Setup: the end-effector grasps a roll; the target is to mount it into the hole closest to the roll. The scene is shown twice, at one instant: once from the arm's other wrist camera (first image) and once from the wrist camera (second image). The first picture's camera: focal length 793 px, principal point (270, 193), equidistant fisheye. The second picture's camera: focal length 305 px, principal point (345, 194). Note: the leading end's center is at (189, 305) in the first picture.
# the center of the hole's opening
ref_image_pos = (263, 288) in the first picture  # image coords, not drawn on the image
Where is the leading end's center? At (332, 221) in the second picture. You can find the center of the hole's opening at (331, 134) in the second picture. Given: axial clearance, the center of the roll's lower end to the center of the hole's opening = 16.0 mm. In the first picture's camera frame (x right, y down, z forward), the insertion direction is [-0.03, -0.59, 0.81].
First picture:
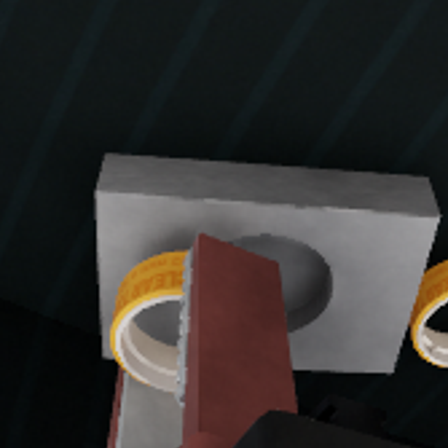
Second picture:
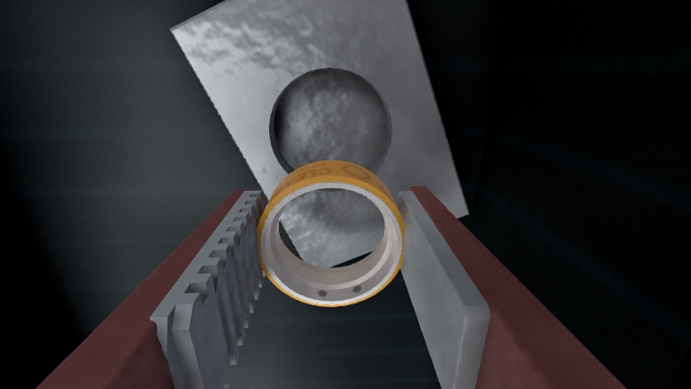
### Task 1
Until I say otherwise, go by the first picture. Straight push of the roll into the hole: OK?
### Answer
Not yet. Move the roll 18.0 mm to the right and 9.0 mm further from the camera. Then push it straight in.
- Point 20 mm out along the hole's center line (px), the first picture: (265, 345)
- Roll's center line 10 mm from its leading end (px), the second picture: (332, 240)
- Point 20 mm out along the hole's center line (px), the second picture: (331, 151)
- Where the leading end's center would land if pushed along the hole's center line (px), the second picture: (331, 198)
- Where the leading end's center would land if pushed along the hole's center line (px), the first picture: (193, 260)
